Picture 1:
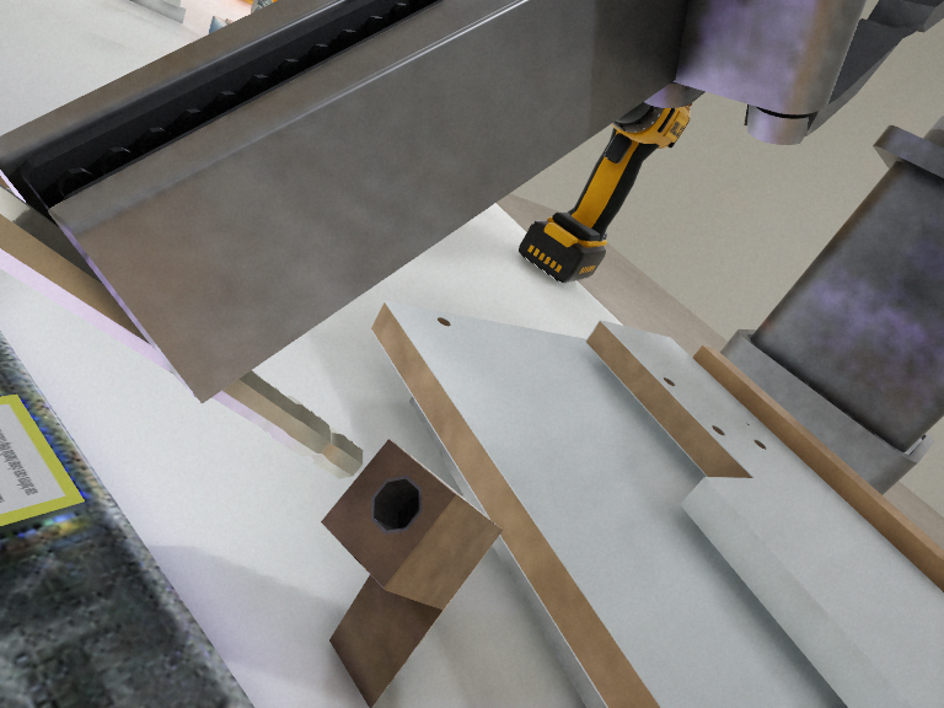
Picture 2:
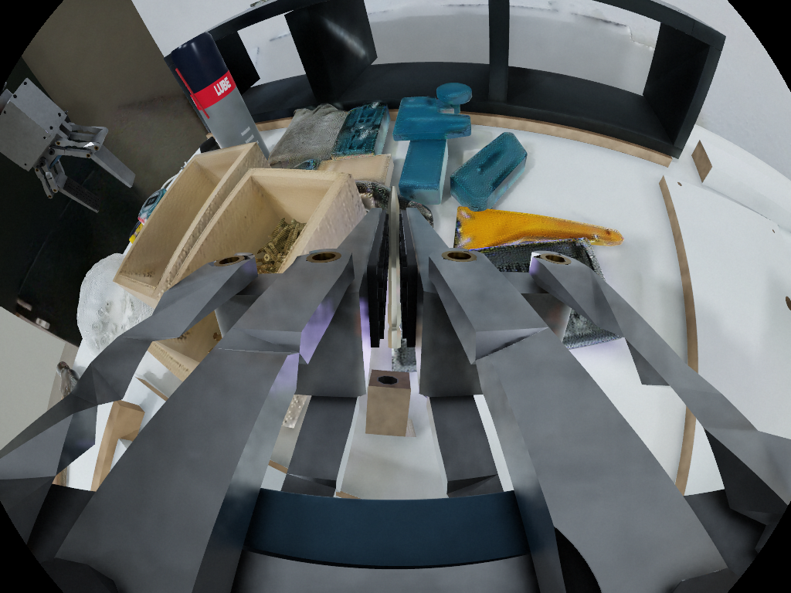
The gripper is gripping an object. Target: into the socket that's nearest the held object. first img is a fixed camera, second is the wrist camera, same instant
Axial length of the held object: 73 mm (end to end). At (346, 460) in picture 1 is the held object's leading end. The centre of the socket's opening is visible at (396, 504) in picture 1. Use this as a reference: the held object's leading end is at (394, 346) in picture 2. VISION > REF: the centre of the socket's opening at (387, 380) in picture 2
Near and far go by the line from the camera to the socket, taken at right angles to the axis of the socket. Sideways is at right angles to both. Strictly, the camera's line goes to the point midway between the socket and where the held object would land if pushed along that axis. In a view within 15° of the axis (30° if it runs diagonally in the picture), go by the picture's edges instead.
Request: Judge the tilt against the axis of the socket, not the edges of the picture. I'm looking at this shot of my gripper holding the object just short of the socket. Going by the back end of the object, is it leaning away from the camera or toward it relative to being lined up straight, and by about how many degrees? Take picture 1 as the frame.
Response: Toward the camera, 5.4°
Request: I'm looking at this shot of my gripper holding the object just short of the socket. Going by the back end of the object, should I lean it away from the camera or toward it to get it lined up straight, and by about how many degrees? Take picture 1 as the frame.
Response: Away from the camera, 5.4°
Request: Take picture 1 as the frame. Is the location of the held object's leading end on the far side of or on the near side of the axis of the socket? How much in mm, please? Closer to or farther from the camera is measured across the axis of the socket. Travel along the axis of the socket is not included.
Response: far side, 1.5 mm
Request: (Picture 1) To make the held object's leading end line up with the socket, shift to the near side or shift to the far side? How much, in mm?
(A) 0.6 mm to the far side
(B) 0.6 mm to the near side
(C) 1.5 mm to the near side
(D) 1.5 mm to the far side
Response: C
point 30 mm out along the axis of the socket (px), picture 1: (305, 448)
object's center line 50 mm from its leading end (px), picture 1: (115, 303)
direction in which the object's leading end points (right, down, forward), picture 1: [0.27, 0.45, 0.85]
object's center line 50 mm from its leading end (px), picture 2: (393, 237)
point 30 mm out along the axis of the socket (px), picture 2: (392, 320)
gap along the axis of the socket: 18.2 mm
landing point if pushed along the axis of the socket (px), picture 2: (391, 381)
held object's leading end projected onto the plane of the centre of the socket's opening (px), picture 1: (395, 492)
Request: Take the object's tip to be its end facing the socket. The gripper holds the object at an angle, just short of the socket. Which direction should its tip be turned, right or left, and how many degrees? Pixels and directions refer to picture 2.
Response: Left, 5.3 degrees
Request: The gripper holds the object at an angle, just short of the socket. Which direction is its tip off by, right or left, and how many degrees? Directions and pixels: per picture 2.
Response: Right, 5.3 degrees
